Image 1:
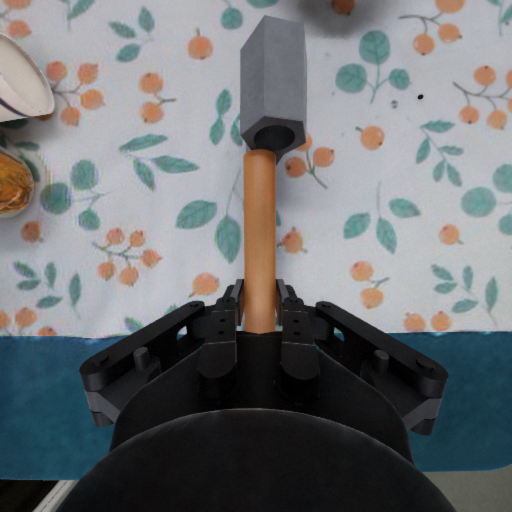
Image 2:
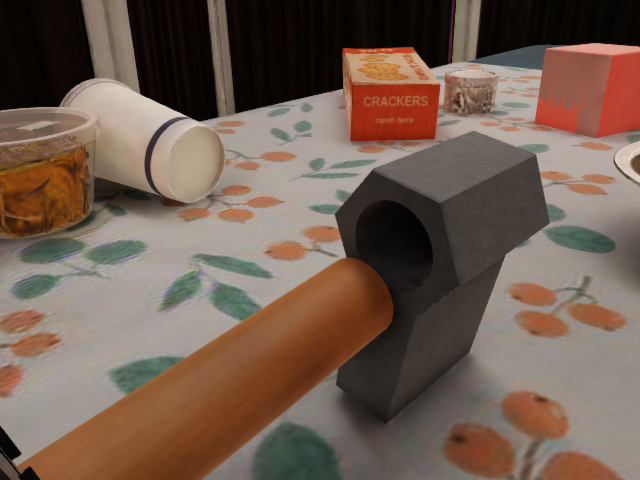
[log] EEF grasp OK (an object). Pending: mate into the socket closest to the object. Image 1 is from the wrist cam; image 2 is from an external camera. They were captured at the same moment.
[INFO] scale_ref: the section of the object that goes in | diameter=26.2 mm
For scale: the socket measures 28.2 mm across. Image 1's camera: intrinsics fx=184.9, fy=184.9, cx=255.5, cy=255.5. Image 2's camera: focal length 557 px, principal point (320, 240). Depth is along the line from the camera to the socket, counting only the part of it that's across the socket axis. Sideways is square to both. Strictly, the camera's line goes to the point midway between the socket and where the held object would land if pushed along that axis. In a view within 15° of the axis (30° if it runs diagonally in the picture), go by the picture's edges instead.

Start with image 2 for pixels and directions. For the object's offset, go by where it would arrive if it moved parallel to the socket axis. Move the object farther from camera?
No
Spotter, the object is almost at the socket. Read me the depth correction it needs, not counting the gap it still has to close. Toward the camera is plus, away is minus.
+20 mm
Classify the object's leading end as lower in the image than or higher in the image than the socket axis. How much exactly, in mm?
Lower, 8 mm
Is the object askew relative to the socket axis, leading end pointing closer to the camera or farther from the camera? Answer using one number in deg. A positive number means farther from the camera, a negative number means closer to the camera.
-3
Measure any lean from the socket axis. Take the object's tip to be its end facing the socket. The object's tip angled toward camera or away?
toward
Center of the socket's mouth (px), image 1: (274, 139)
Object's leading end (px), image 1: (259, 156)
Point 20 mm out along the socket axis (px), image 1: (274, 169)
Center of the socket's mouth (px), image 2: (392, 247)
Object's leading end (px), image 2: (361, 294)
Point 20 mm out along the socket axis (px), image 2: (345, 272)
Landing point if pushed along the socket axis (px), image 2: (365, 291)
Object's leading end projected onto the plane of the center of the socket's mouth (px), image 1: (259, 154)
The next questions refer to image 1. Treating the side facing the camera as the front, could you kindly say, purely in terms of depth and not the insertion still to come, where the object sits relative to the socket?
Behind it
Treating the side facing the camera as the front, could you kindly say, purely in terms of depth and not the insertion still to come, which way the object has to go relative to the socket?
Toward the front
